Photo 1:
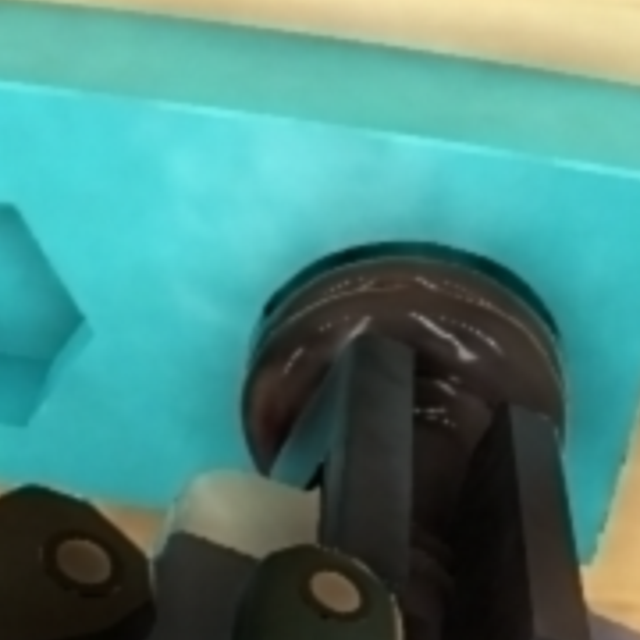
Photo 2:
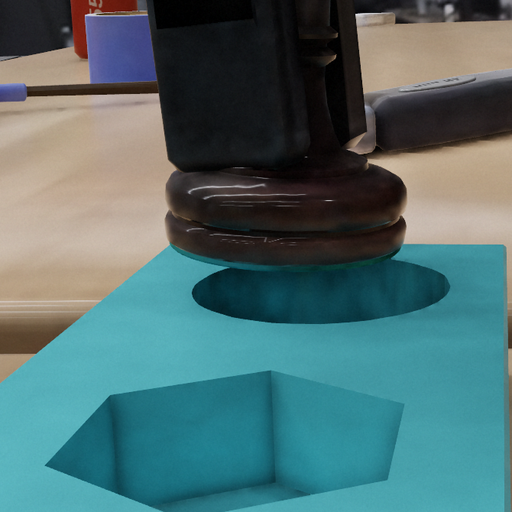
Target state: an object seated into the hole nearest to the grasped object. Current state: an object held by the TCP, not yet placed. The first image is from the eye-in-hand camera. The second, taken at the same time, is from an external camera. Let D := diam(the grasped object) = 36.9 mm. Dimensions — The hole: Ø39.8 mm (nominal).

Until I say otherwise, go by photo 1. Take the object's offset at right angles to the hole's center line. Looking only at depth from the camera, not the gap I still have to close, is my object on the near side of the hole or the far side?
It's on the near side.
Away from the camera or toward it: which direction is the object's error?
Toward the camera.
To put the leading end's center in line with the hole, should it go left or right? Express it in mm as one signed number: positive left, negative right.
0.1
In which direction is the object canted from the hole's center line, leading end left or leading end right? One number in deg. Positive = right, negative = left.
0
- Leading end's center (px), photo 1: [407, 380]
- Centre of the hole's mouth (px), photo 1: [407, 379]
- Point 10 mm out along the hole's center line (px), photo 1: [402, 432]
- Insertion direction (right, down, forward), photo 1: [0.02, -0.58, 0.81]
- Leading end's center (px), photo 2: [285, 243]
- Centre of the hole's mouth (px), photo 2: [319, 286]
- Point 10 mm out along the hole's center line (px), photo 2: [317, 222]
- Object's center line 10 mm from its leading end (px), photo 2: [286, 179]
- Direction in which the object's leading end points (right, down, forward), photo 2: [-0.02, 0.97, 0.24]
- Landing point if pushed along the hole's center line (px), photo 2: [286, 286]
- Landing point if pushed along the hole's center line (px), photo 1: [411, 345]
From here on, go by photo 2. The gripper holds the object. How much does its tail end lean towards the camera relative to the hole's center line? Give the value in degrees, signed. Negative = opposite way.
1
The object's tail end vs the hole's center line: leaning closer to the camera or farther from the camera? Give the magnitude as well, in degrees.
1 deg closer
